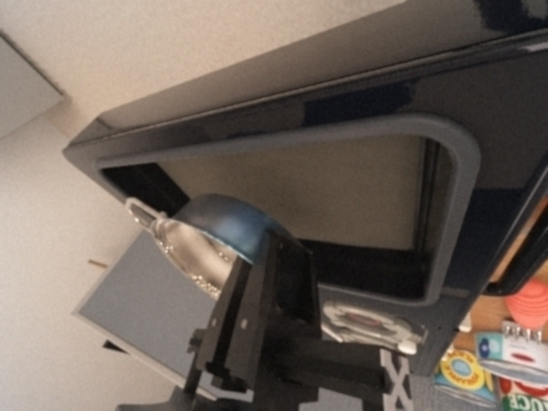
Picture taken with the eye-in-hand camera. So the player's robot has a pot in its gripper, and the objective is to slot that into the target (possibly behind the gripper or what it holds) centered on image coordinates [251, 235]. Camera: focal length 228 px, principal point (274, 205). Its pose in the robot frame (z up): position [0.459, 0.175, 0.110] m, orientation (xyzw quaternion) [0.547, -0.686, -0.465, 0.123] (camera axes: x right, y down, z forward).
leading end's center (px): (250, 245)
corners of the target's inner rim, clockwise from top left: (90, 168), (467, 126), (425, 307), (202, 259)
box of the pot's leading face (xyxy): [194, 191, 315, 287]
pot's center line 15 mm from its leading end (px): (236, 264)
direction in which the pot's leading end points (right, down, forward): [0.48, -0.66, 0.59]
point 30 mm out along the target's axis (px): (233, 275)
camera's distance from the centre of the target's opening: 16.3 cm
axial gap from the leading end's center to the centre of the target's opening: 10.5 mm
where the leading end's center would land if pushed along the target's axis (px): (256, 232)

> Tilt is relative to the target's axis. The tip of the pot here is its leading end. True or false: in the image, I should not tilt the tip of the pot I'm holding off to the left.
False

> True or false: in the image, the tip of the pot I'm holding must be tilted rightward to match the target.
False

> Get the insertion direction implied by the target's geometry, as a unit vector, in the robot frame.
[0.00, 0.00, -1.00]

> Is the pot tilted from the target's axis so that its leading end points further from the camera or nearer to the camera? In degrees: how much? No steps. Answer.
4° further

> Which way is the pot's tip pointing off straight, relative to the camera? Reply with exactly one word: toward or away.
away

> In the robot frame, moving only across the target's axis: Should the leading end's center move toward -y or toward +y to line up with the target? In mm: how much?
6.6 mm +y

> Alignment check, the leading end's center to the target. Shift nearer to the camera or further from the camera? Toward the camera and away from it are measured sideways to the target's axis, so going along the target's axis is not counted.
further

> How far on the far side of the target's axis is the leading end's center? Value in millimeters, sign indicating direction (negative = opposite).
-8.1

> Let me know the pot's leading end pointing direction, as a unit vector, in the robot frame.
[-0.16, -0.10, -0.98]

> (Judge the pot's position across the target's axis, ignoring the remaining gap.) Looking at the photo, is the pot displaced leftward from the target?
No
